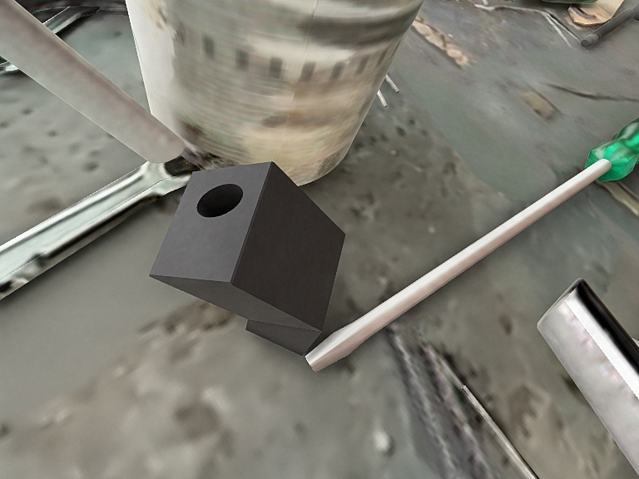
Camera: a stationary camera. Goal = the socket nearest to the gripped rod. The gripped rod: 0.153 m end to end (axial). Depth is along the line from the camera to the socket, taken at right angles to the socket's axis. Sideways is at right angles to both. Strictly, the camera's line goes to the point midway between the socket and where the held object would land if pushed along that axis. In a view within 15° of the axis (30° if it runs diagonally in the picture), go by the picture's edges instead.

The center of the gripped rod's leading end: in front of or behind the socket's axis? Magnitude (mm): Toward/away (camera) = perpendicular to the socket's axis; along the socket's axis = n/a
3 mm in front
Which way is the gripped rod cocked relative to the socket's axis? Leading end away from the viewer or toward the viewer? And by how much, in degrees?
0.7° toward
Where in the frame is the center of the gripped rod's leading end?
x=168, y=153
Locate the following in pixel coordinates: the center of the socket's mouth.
x=219, y=200
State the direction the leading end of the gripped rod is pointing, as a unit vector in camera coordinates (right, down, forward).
[0.49, 0.44, 0.75]
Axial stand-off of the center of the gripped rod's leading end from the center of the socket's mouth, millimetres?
21 mm
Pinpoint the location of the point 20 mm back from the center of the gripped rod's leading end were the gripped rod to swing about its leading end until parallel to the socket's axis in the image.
x=86, y=91
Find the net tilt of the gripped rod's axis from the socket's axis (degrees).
0.8
